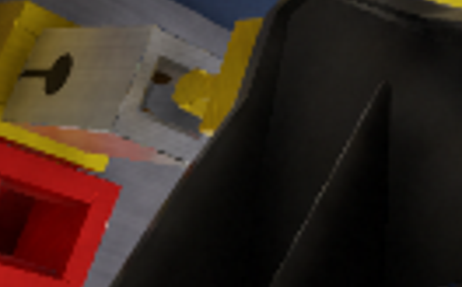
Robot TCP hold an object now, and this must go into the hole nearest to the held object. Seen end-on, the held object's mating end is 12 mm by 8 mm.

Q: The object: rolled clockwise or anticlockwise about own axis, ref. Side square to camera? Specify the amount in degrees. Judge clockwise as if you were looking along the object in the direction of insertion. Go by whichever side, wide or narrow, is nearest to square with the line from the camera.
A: 23° clockwise
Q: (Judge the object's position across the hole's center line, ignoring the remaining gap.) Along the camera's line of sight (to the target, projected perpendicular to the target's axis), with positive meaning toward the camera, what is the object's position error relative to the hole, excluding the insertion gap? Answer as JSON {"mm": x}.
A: {"mm": -2}
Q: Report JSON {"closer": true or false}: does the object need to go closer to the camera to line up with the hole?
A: {"closer": true}
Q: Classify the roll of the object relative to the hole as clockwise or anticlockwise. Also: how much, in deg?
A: 1° clockwise
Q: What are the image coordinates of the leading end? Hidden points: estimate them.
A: (199, 99)
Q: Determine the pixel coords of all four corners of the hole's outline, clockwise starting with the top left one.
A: (160, 58), (217, 86), (198, 137), (138, 111)
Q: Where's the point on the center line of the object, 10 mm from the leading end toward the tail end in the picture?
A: (231, 98)
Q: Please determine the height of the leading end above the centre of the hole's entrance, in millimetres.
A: 3
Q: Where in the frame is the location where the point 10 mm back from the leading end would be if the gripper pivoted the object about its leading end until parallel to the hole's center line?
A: (231, 101)
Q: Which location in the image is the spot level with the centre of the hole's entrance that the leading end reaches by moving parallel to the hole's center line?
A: (190, 99)
